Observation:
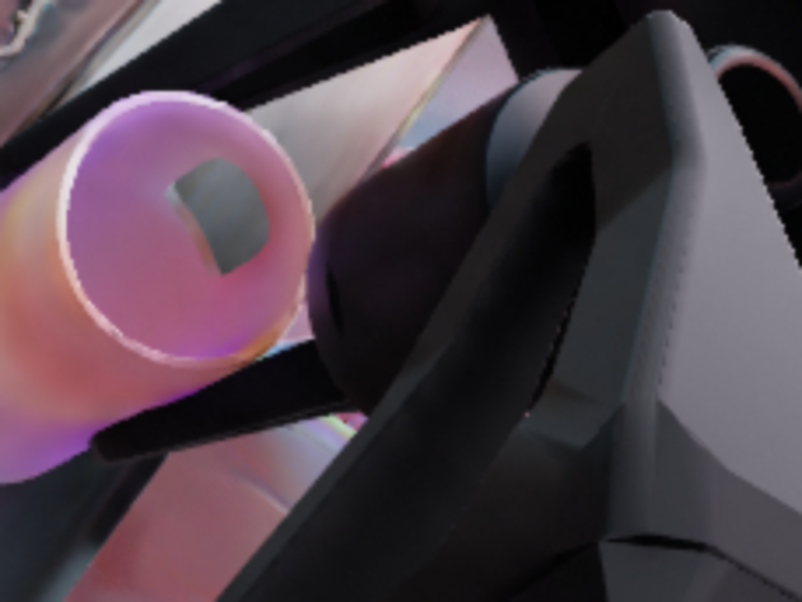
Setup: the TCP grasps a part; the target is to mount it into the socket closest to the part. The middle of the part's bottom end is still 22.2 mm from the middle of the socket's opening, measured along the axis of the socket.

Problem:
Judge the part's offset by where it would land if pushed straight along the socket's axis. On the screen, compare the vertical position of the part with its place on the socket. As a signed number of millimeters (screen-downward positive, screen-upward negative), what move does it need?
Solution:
-19.0 mm

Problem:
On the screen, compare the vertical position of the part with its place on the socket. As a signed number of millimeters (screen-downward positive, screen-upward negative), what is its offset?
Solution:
+19.0 mm

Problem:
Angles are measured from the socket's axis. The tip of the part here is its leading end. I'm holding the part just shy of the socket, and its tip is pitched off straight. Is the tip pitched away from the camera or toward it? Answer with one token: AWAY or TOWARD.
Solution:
TOWARD

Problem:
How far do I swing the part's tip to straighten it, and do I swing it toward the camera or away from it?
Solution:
2°, away from the camera

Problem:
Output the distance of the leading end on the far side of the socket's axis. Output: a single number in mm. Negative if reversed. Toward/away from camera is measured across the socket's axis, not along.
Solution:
+5.7

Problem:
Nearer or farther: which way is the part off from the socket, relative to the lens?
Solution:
Farther

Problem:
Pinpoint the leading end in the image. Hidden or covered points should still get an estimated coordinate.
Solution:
(420, 308)

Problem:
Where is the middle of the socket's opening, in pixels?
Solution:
(190, 226)

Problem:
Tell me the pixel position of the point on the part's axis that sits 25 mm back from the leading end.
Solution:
(565, 229)

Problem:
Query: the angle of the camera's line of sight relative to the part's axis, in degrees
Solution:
37

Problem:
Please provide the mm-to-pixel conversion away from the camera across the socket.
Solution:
8.3

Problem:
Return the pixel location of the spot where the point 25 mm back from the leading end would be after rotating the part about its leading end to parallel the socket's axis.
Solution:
(562, 237)

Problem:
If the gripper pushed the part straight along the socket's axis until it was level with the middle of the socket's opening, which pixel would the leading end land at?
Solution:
(313, 361)
